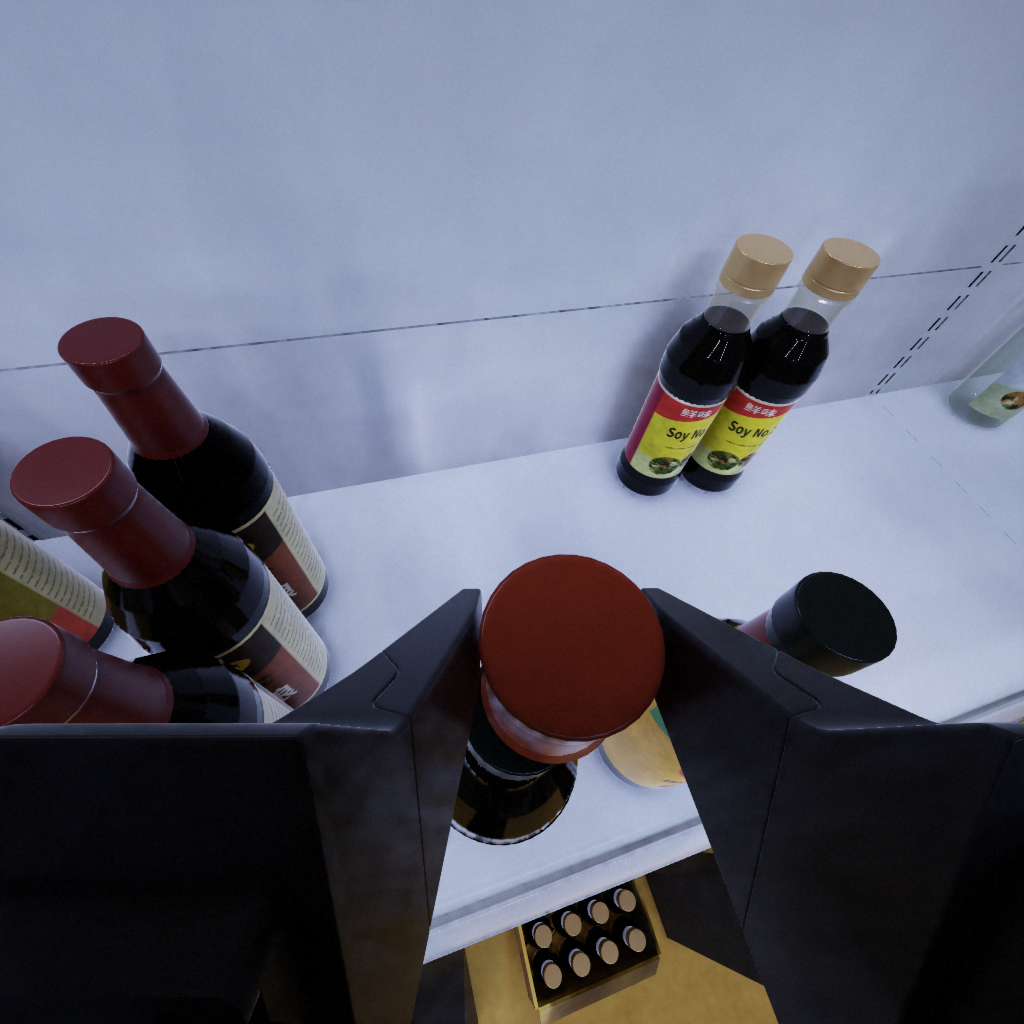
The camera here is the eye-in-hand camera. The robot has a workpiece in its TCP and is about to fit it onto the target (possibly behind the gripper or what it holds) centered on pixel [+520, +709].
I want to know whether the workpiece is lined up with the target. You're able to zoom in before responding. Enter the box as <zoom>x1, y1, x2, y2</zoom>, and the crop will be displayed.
<zoom>390, 510, 740, 860</zoom>
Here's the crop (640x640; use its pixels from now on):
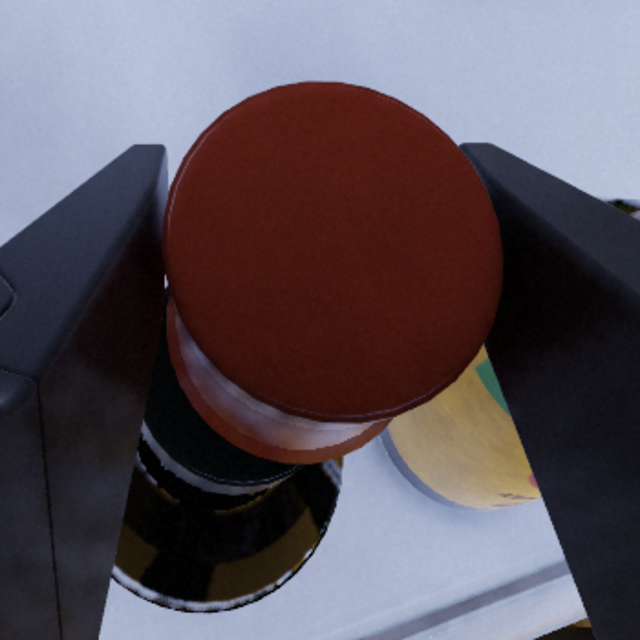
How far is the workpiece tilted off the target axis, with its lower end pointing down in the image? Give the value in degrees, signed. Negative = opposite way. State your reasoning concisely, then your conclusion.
Lower end at (292, 321)
50 mm back along its center line: (324, 244)
If it were straight, that would be at (363, 201)
The difference has a component of 42.5 px down in the image
At about 9.32 px/mm, that's 42.5 / 9.32 = 4.6 mm
Its top leans asin(4.6 / 50) = 5° that way, so its lower end points up in the image
Answer: -5
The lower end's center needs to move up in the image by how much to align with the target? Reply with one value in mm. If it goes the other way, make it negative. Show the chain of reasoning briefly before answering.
Lower end at (292, 321), target at (239, 365)
Gap along the axis ≈ 6.8 mm
Pushed straight on, it lands at (286, 332)
Its miss has a component of 33.3 px up in the image
Scale that way ≈ 6.68 px/mm
Offset = 33.3 / 6.68 = 5.0 mm
Answer: -5.0
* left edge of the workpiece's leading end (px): (164, 320)
